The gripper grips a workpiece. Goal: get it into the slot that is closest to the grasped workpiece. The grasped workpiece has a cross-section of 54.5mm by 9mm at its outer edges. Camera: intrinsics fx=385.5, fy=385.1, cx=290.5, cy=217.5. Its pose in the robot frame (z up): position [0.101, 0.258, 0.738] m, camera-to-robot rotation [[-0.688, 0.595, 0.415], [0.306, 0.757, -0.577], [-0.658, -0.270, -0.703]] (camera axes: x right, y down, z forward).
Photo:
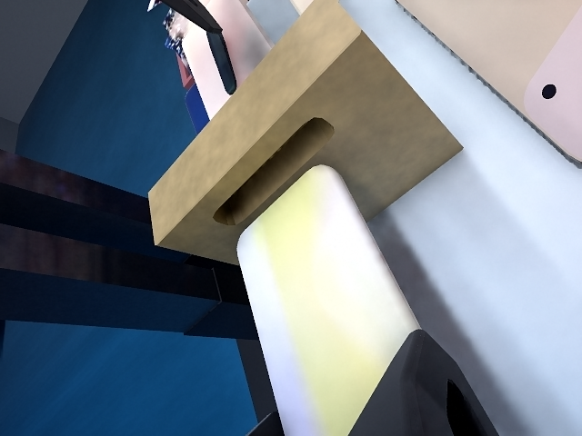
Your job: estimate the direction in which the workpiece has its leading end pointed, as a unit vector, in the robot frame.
[-0.02, -1.00, 0.00]
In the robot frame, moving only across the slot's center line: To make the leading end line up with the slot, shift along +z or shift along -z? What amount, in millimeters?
+z, 8.6 mm
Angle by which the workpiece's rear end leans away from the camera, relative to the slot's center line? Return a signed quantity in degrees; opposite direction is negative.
0
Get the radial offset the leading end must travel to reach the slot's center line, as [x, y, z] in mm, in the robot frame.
[-5.5, 0.0, 8.6]
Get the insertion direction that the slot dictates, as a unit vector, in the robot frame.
[0.00, -1.00, 0.00]
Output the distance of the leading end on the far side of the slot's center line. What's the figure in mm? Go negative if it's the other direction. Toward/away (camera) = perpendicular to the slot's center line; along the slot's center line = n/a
10.2
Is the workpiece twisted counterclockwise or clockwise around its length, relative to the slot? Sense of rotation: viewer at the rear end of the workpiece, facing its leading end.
Counterclockwise
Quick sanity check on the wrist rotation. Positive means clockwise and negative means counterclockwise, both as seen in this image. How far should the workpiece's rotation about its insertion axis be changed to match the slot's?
2°
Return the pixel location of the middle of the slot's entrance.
(270, 177)
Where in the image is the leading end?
(279, 202)
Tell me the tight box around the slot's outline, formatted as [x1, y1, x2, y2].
[212, 117, 334, 225]
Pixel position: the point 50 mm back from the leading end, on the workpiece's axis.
(323, 318)
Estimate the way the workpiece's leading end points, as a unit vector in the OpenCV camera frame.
[-0.29, -0.77, 0.57]
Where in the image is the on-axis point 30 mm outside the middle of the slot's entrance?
(295, 239)
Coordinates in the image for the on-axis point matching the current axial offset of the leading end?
(274, 186)
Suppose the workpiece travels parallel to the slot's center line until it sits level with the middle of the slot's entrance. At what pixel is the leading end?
(276, 193)
